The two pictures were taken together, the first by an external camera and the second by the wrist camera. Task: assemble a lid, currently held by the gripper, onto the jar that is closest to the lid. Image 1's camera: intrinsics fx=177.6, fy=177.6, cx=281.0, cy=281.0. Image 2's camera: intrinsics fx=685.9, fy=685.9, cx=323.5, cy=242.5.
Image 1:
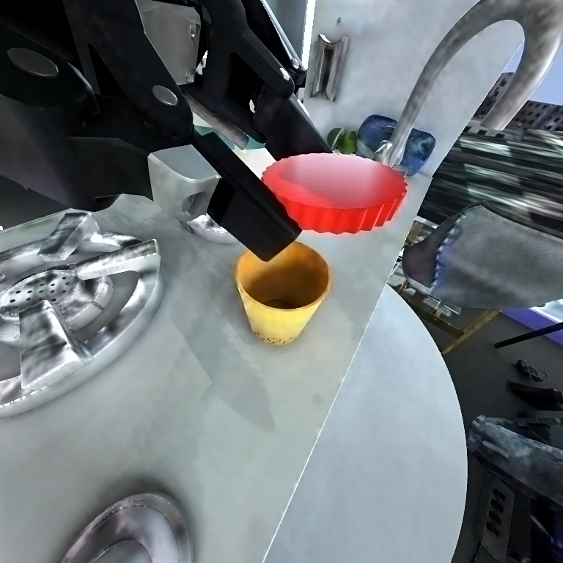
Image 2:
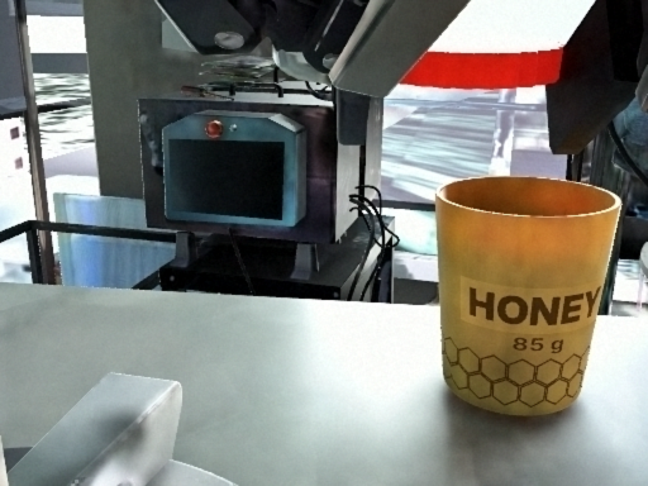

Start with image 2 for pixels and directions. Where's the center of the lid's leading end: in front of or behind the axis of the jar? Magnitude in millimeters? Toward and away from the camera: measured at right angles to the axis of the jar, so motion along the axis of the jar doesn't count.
Behind, 2.5 mm
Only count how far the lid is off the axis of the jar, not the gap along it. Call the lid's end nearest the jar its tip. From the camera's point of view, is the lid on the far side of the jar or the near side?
The far side
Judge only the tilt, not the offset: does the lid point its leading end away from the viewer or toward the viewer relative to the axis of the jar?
Away
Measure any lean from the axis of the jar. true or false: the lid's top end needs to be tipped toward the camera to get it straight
false
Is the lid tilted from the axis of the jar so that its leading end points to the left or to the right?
Left
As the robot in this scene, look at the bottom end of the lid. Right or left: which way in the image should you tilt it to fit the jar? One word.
right
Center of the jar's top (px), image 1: (283, 269)
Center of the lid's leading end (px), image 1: (327, 196)
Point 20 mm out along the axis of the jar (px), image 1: (288, 234)
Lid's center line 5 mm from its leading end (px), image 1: (329, 182)
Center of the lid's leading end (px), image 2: (455, 72)
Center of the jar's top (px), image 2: (525, 193)
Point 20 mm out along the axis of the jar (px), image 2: (532, 113)
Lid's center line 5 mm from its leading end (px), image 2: (457, 51)
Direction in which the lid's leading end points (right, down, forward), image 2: [-0.01, 0.92, 0.38]
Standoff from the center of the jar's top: 29.3 mm
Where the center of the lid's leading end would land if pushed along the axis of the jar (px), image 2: (448, 187)
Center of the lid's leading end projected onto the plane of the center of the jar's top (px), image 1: (311, 252)
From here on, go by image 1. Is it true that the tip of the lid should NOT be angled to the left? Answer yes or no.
no
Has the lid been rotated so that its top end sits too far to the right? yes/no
no
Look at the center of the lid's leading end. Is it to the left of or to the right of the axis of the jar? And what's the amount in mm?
Right, 11.5 mm
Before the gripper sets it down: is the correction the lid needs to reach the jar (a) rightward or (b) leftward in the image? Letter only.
b
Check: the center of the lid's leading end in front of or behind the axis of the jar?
Behind
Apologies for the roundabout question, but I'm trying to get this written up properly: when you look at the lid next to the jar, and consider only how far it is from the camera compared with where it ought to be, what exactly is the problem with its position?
It's too far from the camera
